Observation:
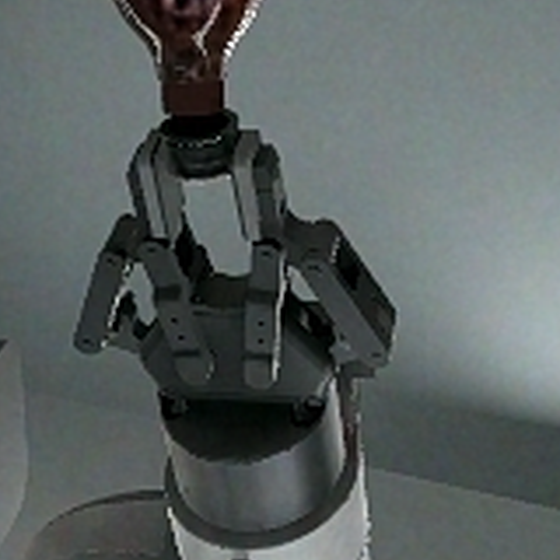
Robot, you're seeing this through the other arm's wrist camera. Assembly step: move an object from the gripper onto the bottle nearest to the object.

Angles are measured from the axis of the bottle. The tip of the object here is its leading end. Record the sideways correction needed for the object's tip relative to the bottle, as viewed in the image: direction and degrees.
Right, 5°

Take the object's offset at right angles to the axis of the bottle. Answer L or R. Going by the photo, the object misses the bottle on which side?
R

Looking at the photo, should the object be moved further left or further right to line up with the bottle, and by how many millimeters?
Further left, 2.0 mm

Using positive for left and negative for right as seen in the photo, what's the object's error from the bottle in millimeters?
-2.0 mm

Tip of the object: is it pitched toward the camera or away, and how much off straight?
Toward, 12°

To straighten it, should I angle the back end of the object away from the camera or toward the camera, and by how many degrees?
Toward the camera, 12 degrees

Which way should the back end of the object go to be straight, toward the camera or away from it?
Toward the camera, by 12°.
